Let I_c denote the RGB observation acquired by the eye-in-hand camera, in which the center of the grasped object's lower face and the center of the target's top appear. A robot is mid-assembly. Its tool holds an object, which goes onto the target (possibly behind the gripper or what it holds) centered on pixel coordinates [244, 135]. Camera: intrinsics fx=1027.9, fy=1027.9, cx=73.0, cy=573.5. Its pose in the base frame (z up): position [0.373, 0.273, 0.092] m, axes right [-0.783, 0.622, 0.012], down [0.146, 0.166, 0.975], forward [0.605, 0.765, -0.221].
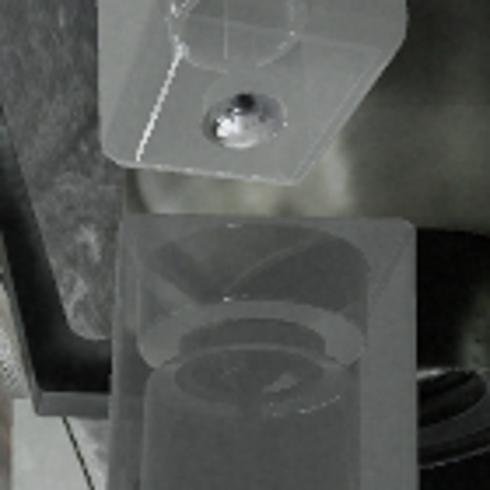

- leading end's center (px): (251, 282)
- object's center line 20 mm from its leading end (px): (249, 387)
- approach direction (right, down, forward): [-0.01, -0.98, 0.22]
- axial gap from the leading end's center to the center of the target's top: 34 mm
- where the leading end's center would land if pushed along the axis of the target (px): (242, 117)
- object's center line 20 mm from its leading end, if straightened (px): (257, 386)
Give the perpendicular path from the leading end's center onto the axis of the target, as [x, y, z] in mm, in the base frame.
[2.3, 4.9, 0.0]
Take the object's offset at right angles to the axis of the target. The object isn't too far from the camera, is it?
No, it isn't.
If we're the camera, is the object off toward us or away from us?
toward us
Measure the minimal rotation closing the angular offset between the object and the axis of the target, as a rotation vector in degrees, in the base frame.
[-1, -4, 0]
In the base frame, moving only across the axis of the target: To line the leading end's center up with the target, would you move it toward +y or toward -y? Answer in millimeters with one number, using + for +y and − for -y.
5
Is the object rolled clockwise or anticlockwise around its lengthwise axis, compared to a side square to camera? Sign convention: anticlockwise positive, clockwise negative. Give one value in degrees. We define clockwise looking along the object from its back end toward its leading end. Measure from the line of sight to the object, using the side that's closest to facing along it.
-6
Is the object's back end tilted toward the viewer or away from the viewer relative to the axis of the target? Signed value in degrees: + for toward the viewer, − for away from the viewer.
-1
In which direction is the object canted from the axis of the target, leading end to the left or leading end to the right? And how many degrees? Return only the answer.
4 deg right
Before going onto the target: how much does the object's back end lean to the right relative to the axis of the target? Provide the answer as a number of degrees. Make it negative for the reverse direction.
-4
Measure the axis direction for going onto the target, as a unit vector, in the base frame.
[0.00, 0.00, -1.00]
